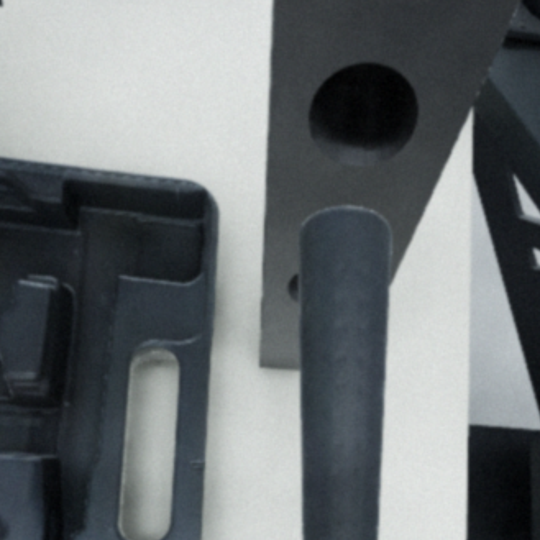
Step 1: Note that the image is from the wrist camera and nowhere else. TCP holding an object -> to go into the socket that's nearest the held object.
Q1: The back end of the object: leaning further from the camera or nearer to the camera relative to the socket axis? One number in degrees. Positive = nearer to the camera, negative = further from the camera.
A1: -10

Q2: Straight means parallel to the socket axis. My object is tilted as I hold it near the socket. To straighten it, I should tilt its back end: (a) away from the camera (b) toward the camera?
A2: b

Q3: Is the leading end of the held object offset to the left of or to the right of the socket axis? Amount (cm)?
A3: 0.46 cm left

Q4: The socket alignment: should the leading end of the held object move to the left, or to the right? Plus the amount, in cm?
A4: 0.46 cm right

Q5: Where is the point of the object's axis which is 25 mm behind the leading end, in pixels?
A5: (342, 335)

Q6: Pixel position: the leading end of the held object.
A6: (344, 230)

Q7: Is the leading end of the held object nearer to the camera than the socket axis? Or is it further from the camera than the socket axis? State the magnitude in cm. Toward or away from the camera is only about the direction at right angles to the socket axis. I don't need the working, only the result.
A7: 0.29 cm nearer

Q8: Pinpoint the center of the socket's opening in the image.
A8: (363, 120)

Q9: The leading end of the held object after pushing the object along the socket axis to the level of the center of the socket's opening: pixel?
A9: (344, 110)

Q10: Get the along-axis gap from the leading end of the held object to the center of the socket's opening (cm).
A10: 3.29

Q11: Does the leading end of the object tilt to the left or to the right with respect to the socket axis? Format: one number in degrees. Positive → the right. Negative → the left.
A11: 1

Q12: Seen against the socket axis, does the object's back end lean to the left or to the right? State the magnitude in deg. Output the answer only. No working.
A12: 1° left
